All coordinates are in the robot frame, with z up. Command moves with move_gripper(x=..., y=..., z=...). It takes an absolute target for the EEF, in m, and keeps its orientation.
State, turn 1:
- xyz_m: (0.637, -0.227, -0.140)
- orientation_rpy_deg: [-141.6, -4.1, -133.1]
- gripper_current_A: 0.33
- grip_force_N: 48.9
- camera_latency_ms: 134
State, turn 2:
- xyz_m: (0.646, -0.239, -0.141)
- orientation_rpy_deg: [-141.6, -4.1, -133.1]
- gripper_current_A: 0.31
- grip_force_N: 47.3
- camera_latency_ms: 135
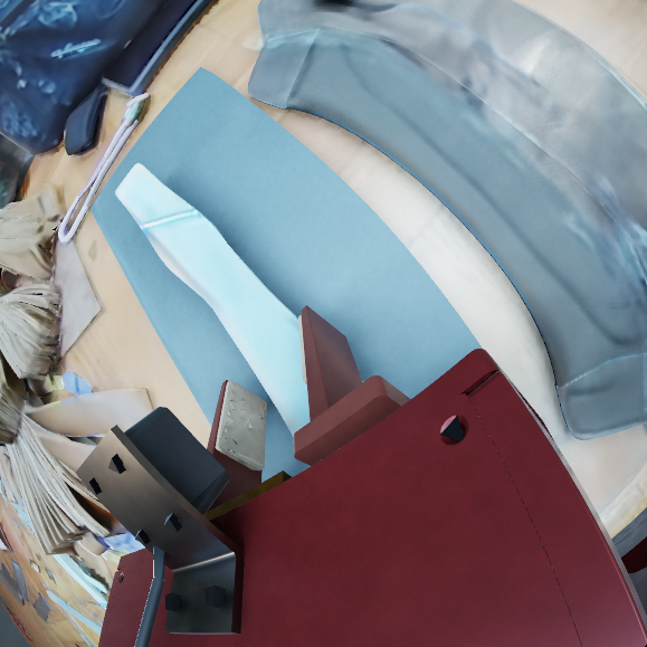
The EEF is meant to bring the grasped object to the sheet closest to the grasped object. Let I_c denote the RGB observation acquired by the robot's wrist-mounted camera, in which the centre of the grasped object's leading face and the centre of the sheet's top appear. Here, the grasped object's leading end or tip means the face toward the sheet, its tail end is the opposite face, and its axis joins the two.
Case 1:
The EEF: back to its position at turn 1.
move_gripper(x=0.637, y=-0.227, z=-0.140)
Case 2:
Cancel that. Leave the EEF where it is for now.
move_gripper(x=0.646, y=-0.239, z=-0.141)
